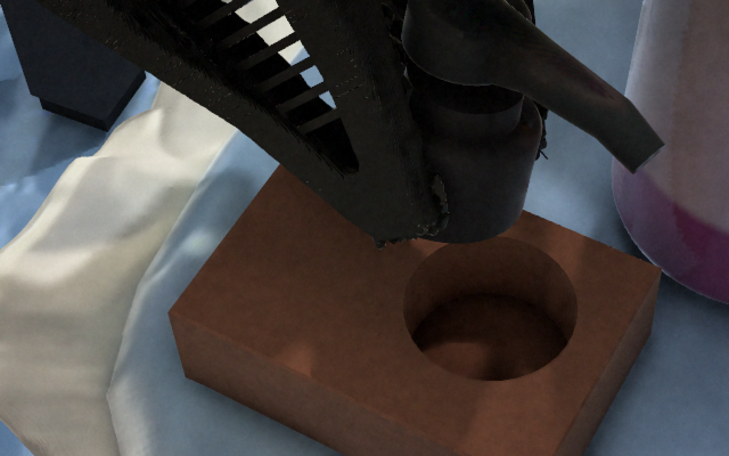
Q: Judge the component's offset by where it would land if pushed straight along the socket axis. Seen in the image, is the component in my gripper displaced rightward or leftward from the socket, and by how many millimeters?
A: Leftward, 9.4 mm
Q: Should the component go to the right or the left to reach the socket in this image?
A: The right
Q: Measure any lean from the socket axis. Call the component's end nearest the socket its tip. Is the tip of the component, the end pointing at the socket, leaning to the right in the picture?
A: No
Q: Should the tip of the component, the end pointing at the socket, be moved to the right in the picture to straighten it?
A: Yes
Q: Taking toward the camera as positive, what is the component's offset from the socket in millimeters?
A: -5.5 mm
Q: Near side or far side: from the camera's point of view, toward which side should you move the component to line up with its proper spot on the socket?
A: Near side
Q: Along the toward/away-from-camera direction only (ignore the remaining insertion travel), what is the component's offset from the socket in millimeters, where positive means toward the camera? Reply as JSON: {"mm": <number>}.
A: {"mm": -5.5}
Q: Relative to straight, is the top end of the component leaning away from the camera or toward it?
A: It leans 12 degrees away from the camera.
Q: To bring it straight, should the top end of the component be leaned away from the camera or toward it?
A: Lean it 12 degrees toward the camera.
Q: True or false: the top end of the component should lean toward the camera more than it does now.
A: True
